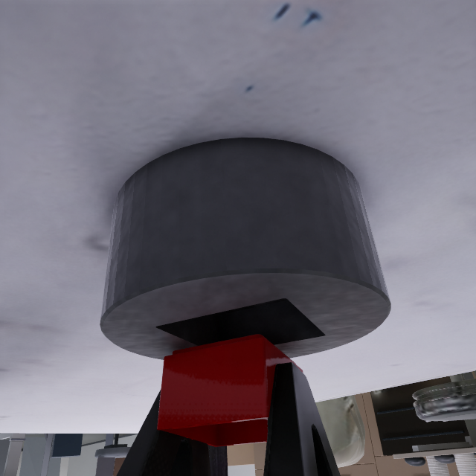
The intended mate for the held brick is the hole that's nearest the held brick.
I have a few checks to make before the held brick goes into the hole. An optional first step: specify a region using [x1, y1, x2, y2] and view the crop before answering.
[80, 186, 370, 476]
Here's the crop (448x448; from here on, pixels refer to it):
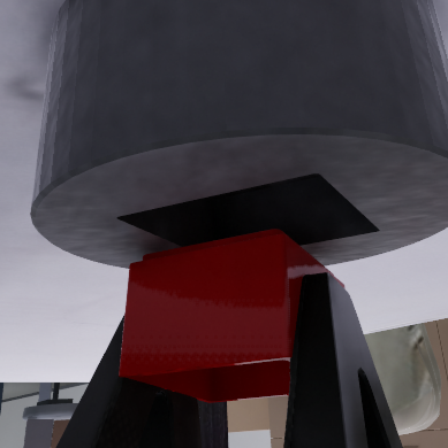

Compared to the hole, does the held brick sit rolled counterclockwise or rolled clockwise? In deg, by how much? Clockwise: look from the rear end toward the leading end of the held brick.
1 degree counterclockwise

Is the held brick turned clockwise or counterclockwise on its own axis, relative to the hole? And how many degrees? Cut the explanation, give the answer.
1 degree counterclockwise

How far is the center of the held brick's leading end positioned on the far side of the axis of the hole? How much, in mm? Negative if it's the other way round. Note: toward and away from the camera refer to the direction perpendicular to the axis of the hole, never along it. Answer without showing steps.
19

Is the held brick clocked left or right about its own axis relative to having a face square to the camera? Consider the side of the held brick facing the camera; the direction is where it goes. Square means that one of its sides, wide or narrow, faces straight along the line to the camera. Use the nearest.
left

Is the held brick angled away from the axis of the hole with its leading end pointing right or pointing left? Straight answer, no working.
right

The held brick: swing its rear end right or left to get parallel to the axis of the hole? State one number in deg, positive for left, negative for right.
-3

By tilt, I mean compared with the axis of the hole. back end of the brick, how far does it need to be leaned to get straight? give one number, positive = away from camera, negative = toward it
+6°

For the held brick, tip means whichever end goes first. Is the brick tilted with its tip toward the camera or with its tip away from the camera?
It's tilted 6° with its tip away from the camera.
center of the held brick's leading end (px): (242, 264)
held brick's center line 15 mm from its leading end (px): (242, 345)
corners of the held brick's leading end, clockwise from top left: (139, 253), (278, 225), (335, 273), (213, 293)
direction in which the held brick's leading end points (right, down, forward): [-0.01, -0.81, 0.58]
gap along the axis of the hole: 2 mm
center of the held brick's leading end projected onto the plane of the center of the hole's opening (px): (241, 254)
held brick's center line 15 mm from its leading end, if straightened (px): (246, 347)
